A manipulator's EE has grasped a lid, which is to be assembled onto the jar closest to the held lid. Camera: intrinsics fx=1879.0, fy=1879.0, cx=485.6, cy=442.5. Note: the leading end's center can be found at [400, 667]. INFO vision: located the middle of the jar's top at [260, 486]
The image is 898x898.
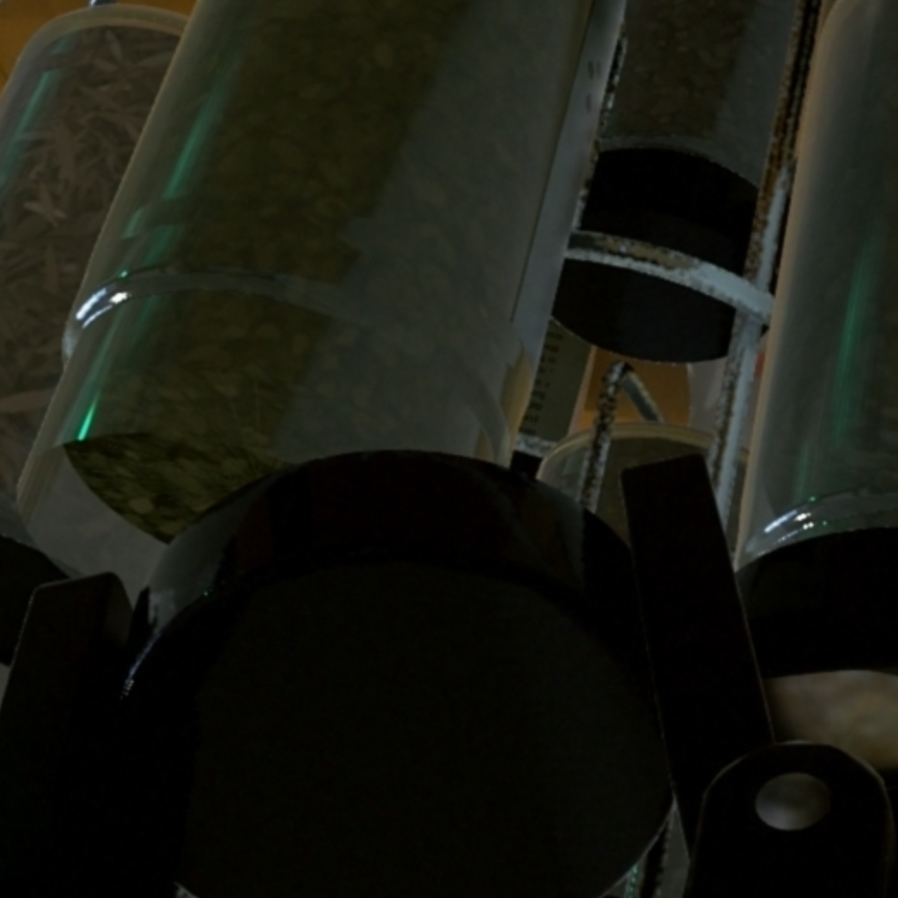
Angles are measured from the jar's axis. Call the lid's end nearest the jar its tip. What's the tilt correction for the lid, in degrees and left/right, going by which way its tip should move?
8° right

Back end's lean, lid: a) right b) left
a

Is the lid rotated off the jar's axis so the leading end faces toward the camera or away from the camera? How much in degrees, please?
Away, 25 degrees

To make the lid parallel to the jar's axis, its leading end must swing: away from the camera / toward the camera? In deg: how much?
Toward, 25 degrees

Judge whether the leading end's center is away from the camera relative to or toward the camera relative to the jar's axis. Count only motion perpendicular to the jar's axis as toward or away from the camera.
Toward

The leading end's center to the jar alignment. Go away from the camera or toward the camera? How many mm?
Away, 3 mm

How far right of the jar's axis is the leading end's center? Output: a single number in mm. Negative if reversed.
16

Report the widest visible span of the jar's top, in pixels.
414 px

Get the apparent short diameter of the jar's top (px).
196 px

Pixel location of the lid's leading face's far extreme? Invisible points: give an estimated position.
[354, 851]

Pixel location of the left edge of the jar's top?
[58, 427]

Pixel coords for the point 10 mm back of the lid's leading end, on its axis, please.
[398, 751]

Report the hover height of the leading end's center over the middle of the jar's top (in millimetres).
15 mm

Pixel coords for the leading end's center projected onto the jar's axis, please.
[213, 631]

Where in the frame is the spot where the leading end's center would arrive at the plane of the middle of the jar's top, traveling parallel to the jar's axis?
[439, 519]

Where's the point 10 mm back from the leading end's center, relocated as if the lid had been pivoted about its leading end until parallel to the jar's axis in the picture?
[371, 777]
